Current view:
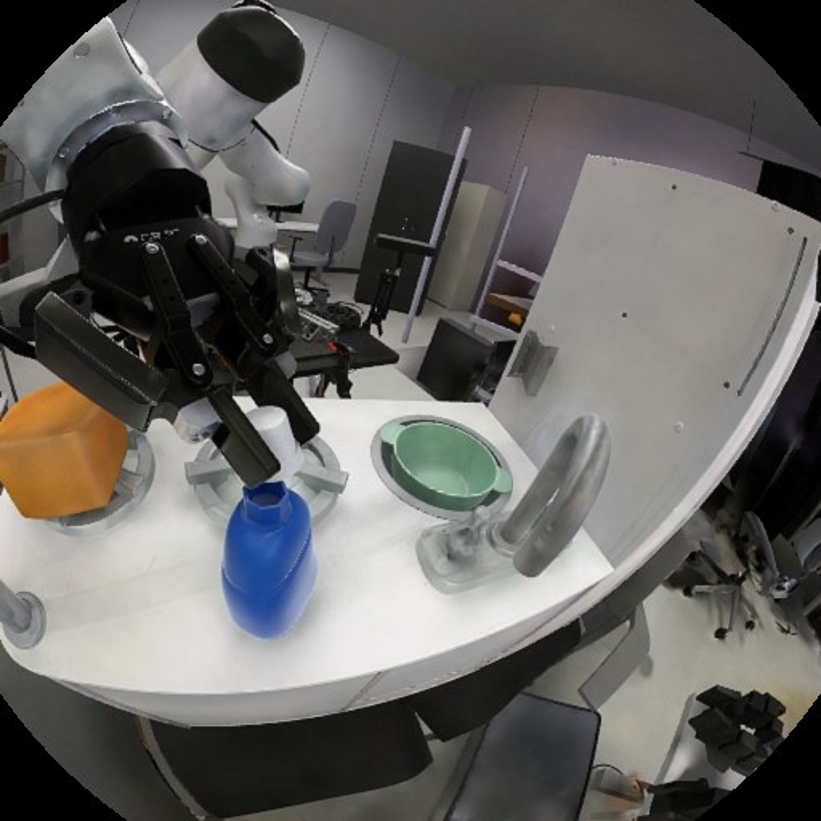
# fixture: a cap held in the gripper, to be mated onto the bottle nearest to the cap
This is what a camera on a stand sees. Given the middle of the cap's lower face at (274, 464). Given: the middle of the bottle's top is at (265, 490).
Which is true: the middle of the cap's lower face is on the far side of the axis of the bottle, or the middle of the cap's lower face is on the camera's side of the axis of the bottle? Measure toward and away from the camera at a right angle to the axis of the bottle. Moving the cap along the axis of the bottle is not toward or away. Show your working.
Bottom at (274, 464), bottle at (265, 490)
Gap along the axis ≈ 5.0 mm
Pushed straight on, it lands at (274, 472)
Its miss has a component of 19.1 px away from the camera
Scale that way ≈ 1.71 px/mm
Offset = 19.1 / 1.71 = 11.2 mm
Answer: far side
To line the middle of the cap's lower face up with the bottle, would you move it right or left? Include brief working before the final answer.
Bottom at (274, 464), bottle at (265, 490)
Gap along the axis ≈ 5.0 mm
Pushed straight on, it lands at (274, 472)
Its miss has a component of 9.3 px right
Scale that way ≈ 2.29 px/mm
Offset = 9.3 / 2.29 = 4.1 mm
Answer: left
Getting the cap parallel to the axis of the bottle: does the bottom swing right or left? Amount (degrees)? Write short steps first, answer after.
Bottom at (274, 464)
20 mm back along its center line: (265, 424)
If it were straight, that would be at (276, 427)
The difference has a component of 11.0 px left
At about 2.46 px/mm, that's 11.0 / 2.46 = 4.5 mm
Its rear end leans asin(4.5 / 20) = 13° that way, so its bottom points right
Answer: 13° left
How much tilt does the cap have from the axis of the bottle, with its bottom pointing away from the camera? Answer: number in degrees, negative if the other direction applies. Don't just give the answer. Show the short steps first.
If it were straight, the cap would be seen about 46° from end-on
It's seen about 54° from end-on
Its rear end leans 54 - 46 = 8° away from the camera, so its bottom points towards the camera
Answer: -8
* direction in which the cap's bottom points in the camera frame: [-0.01, 0.87, 0.49]
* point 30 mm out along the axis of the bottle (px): (265, 435)
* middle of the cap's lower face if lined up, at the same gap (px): (265, 482)
